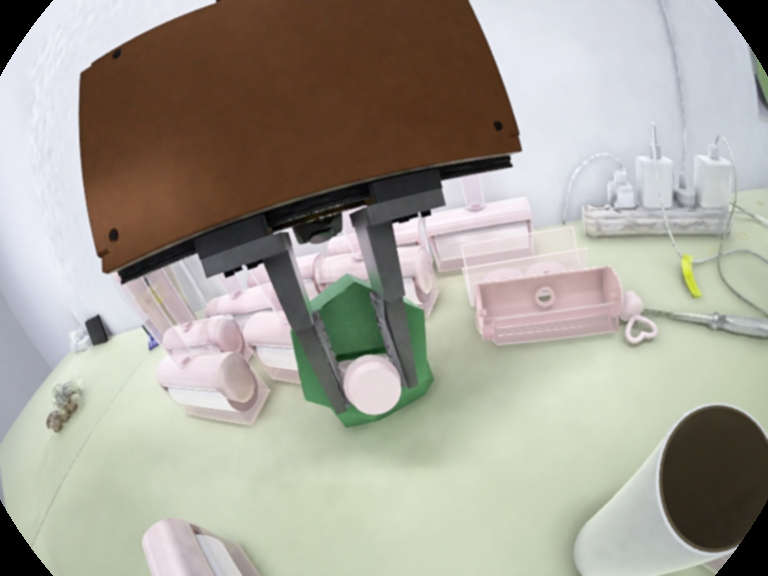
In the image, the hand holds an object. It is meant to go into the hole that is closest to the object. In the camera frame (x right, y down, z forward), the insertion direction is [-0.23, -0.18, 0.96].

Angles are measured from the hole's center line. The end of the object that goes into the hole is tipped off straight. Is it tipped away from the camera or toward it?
away
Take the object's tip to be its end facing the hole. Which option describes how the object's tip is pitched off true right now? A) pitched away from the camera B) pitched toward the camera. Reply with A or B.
A
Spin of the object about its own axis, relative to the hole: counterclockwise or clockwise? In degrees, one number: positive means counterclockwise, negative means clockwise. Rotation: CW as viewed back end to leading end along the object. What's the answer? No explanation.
+1
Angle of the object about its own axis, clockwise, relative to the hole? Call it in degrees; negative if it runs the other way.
-1
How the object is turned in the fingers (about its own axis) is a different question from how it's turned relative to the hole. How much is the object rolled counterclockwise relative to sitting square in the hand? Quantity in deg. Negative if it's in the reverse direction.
-9
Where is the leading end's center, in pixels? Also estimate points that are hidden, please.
(360, 360)
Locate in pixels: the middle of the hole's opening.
(363, 357)
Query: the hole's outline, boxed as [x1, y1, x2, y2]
[329, 345, 397, 369]
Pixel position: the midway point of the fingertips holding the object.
(373, 389)
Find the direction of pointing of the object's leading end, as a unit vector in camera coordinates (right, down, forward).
[-0.21, -0.07, 0.97]
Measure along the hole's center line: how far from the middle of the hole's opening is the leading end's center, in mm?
1 mm
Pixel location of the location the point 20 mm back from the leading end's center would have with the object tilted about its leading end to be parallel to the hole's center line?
(368, 379)
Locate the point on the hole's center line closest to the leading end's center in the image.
(364, 358)
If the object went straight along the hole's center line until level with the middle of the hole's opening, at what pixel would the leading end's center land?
(360, 359)
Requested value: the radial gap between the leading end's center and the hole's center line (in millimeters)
2
